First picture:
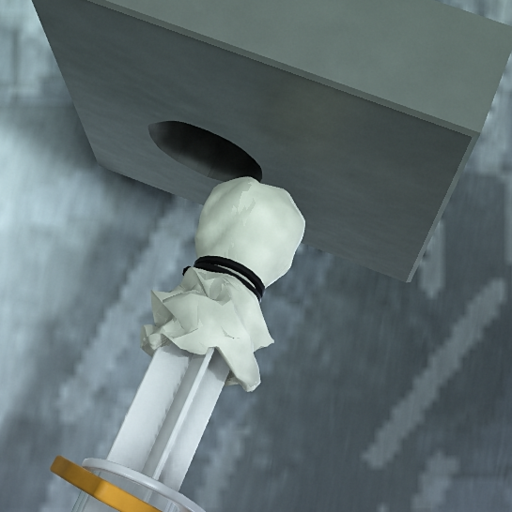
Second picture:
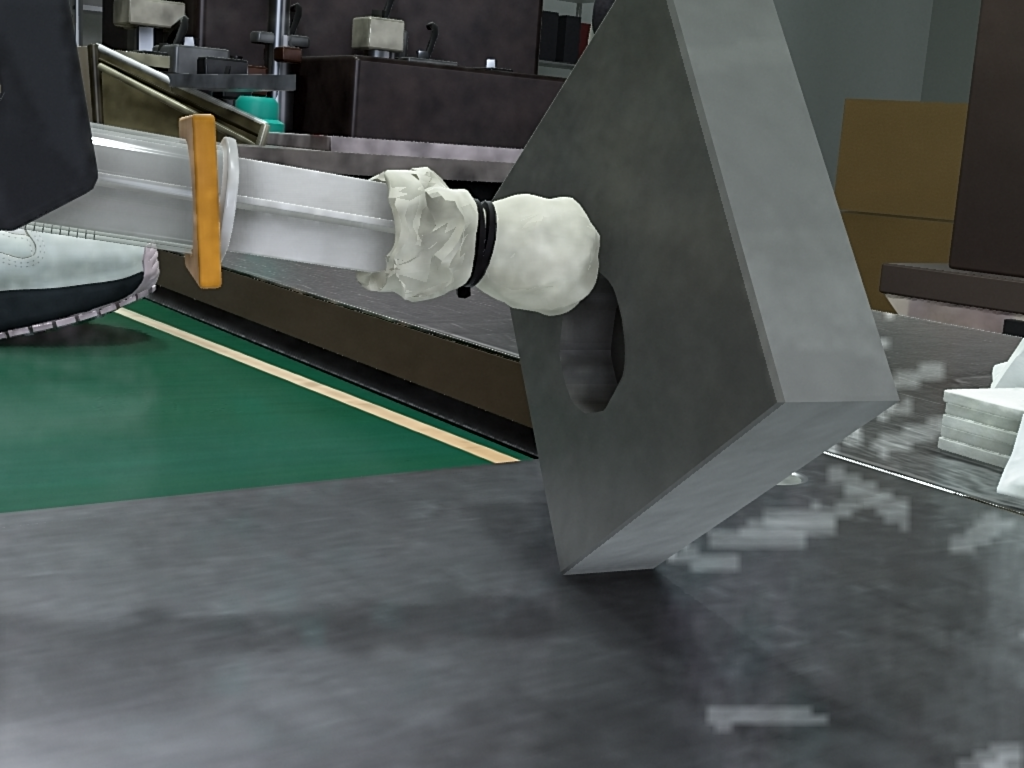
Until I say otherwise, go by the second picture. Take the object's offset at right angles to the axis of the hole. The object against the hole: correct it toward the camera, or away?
away
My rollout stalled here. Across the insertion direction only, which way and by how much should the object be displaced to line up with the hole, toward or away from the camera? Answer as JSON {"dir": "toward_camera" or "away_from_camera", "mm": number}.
{"dir": "away_from_camera", "mm": 10.3}
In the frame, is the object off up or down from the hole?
up
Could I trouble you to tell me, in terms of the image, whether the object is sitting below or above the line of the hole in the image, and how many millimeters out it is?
Above, 13.4 mm
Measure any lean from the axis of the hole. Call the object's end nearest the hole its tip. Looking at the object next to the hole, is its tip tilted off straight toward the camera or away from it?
Its tip is tilted off toward the camera.
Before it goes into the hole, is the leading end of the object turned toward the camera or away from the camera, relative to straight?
toward
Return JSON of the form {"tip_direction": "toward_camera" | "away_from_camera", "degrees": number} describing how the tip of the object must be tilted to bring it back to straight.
{"tip_direction": "away_from_camera", "degrees": 3}
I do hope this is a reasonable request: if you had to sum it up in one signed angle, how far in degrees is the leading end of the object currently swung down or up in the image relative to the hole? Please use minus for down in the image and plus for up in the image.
-7°
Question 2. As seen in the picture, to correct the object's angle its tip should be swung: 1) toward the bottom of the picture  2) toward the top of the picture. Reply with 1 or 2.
2
